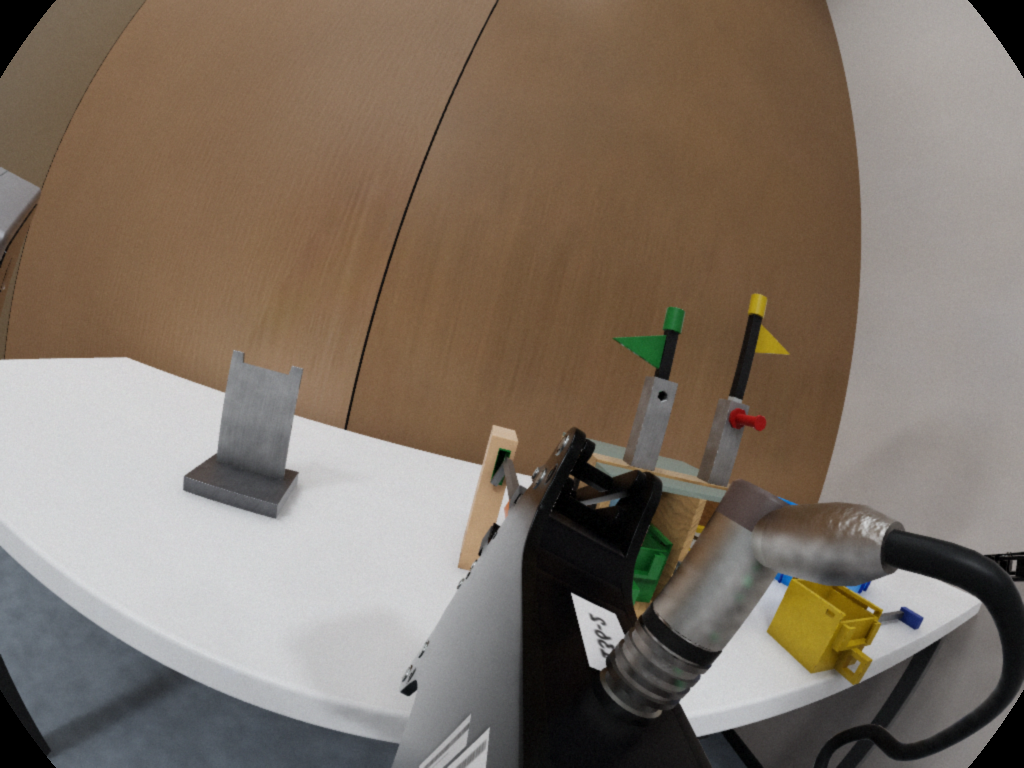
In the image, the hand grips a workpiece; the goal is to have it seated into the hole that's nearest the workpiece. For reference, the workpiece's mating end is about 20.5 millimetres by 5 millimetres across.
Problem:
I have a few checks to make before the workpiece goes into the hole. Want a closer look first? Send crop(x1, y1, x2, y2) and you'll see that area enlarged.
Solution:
crop(450, 420, 550, 520)
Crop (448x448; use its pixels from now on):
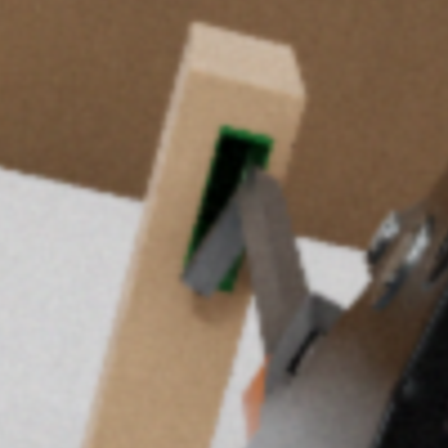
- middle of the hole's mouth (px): (226, 210)
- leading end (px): (230, 228)
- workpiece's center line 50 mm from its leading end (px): (243, 322)
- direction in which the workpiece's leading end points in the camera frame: [-0.06, -0.03, 1.00]
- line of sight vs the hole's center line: 13.5 degrees
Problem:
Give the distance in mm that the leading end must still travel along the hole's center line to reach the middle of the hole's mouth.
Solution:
Hard to tell when looking along the axis: probably 0 to 11 mm. A side view would settle it.
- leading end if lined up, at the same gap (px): (226, 213)
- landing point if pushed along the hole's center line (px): (230, 224)
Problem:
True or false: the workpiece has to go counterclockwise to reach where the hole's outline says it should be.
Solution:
True.
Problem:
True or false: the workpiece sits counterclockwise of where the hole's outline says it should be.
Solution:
False.
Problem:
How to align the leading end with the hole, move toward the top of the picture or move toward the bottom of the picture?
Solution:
up
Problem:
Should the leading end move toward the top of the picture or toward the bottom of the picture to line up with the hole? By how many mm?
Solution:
up, 2.2 mm
